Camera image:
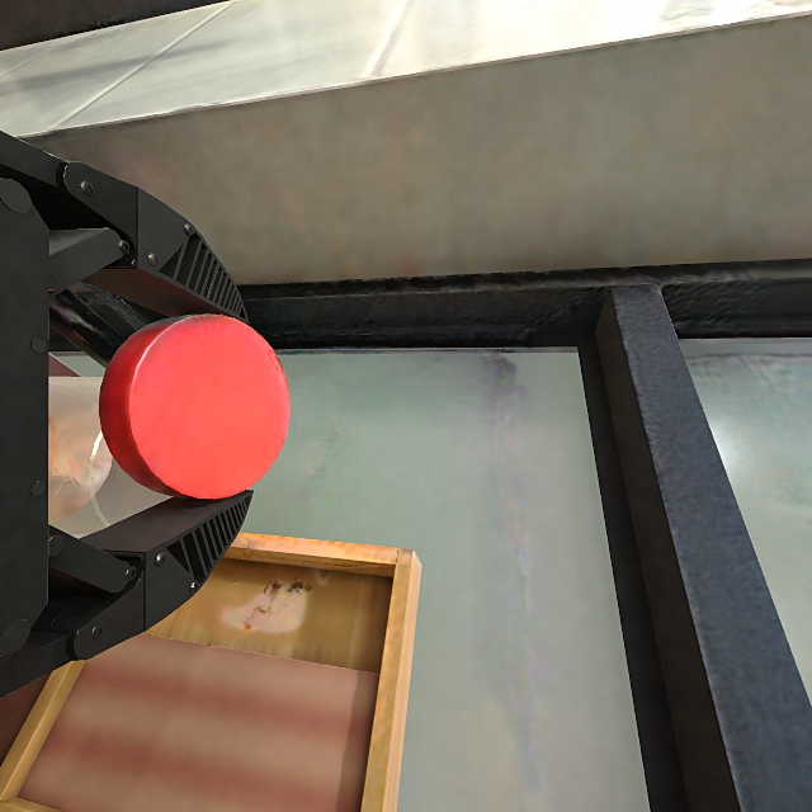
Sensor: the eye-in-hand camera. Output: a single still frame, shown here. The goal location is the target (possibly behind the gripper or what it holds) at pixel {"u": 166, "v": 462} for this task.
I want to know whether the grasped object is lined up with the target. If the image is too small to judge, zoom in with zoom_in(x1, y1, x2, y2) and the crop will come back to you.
zoom_in(0, 170, 460, 630)
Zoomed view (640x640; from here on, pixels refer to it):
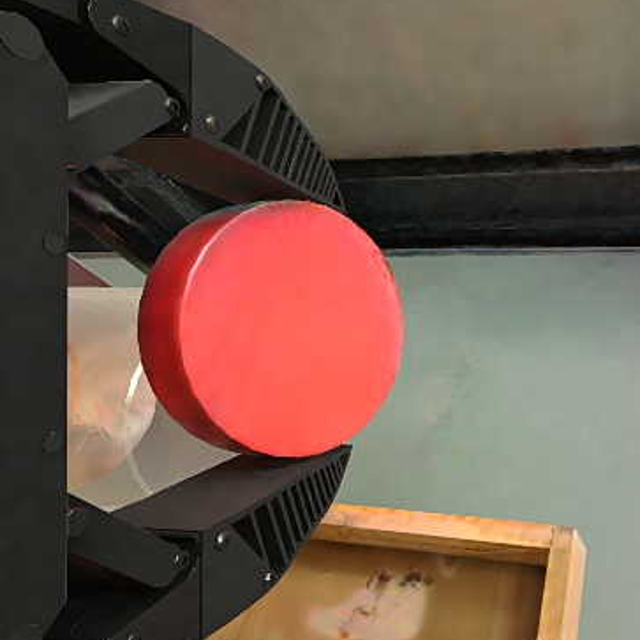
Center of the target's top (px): [231, 406]
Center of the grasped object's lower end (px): [278, 328]
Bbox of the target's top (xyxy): [123, 301, 303, 517]
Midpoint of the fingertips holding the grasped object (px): [327, 328]
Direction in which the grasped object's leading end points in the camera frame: [-0.91, 0.01, 0.42]
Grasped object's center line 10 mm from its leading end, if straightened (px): [308, 329]
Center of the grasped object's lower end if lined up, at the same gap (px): [279, 408]
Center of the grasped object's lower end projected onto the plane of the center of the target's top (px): [229, 327]

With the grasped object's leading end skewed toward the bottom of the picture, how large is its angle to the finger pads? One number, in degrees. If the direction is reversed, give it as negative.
0

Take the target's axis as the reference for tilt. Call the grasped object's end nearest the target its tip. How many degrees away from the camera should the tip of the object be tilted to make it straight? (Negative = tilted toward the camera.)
-14°

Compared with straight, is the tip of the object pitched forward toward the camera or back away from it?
The tip is pitched back away from the camera.

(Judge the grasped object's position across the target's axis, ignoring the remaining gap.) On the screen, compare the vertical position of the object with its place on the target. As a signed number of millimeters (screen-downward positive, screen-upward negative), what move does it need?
+23.5 mm

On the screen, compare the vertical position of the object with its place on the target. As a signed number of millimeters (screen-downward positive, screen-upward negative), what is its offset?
-23.5 mm

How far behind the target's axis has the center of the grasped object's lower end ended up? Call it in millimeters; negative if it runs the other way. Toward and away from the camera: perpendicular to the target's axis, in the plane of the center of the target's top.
-3.5

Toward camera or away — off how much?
3.5 mm toward the camera.
